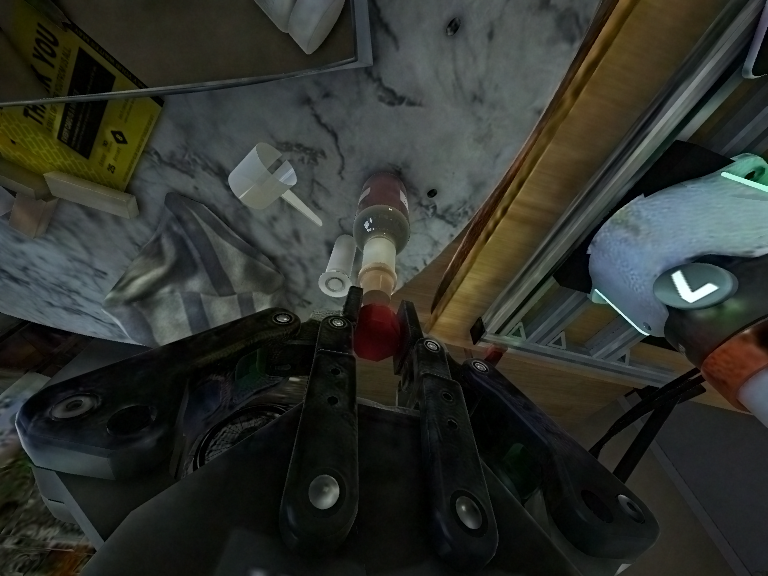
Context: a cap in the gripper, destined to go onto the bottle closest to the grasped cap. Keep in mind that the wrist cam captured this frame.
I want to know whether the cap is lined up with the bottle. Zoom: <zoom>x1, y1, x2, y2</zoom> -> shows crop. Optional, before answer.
<zoom>310, 250, 440, 380</zoom>
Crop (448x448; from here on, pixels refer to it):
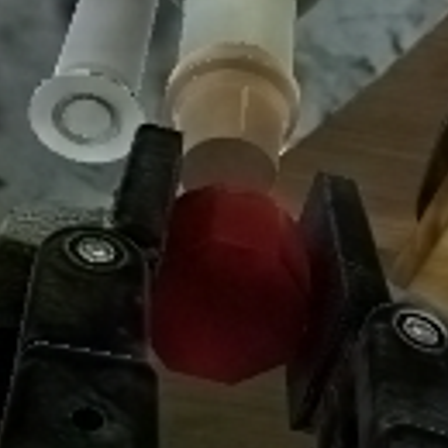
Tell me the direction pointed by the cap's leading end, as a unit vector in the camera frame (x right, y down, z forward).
[-0.01, -0.44, 0.90]
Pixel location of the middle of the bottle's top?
(226,175)
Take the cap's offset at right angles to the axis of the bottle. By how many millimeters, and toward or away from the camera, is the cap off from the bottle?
9 mm toward the camera.
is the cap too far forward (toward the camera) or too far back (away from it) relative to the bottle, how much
too far forward, 9 mm
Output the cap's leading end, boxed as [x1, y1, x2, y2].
[145, 184, 303, 317]
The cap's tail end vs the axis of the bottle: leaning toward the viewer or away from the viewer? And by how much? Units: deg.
14° toward
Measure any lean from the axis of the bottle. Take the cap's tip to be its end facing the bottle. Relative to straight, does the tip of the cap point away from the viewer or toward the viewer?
away
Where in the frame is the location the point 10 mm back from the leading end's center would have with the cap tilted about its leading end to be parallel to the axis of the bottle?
(220,306)
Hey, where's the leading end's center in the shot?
(224,253)
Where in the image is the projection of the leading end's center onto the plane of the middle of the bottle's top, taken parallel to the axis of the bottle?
(232,138)
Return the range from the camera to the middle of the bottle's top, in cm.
15.9 cm
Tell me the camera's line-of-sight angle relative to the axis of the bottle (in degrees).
43
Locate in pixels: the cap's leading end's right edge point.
(304,258)
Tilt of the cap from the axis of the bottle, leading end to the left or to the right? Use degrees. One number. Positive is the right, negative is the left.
-1
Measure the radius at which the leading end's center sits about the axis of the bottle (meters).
0.009
